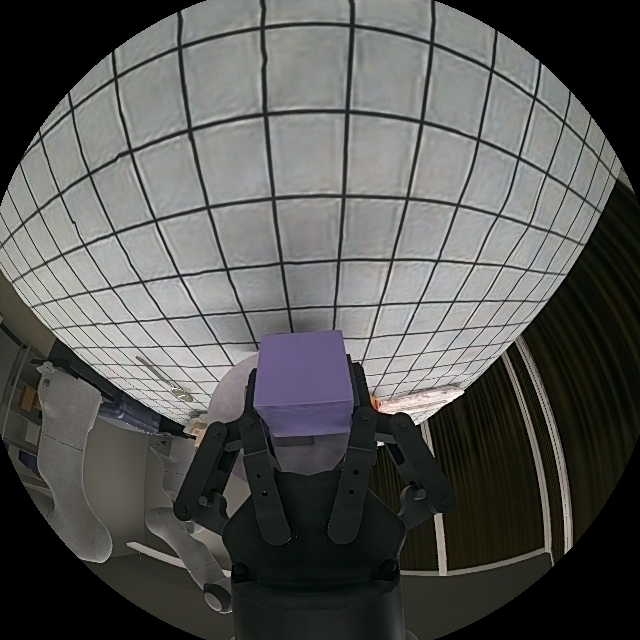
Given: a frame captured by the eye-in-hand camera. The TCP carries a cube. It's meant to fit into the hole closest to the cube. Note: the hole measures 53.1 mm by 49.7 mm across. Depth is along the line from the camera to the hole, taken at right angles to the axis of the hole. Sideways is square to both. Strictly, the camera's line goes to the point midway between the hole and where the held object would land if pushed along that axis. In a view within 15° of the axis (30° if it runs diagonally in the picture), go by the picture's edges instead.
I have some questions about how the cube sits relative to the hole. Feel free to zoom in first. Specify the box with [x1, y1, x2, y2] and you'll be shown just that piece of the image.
[200, 300, 450, 550]
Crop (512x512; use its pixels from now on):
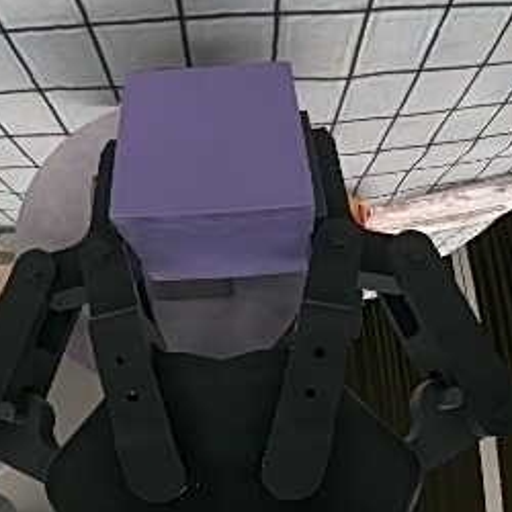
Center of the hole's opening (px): (157, 234)
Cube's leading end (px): (226, 214)
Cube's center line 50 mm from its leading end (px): (211, 129)
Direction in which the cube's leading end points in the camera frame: [0.05, 0.73, 0.69]
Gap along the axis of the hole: 13.2 mm
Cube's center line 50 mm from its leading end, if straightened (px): (217, 155)
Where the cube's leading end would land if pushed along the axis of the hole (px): (228, 225)
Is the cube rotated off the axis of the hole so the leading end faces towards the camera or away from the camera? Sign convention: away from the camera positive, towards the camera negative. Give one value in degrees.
-8.8
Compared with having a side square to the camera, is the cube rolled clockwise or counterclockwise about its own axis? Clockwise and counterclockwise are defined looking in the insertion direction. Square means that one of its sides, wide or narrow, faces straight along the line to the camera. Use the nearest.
Clockwise
